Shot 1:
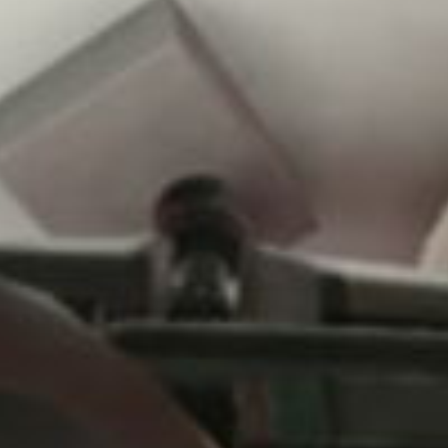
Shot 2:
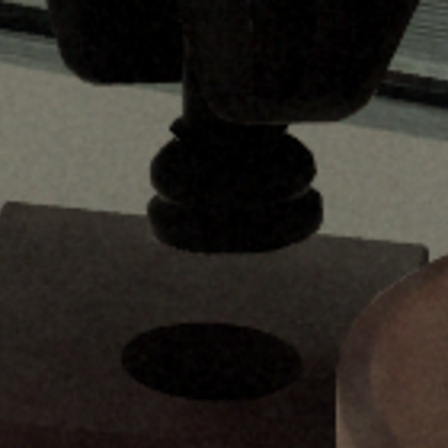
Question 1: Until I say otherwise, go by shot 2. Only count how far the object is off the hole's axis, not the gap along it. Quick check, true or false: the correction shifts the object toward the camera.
True

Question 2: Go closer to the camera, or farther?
Closer.

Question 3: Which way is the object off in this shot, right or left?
It's off to the right.

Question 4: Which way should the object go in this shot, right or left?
It should go left.

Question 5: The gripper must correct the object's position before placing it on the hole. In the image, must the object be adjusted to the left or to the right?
To the left

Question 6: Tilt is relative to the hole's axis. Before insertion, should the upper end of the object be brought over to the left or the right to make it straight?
right

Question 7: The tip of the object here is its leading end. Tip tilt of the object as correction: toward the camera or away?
As correction, the tip should be tilted 5° away from the camera.

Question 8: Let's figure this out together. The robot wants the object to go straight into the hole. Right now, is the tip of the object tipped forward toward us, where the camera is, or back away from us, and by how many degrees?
Forward toward us, 5 degrees.

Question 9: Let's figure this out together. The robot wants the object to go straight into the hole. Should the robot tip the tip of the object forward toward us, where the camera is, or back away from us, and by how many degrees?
Back away from us, 5 degrees.
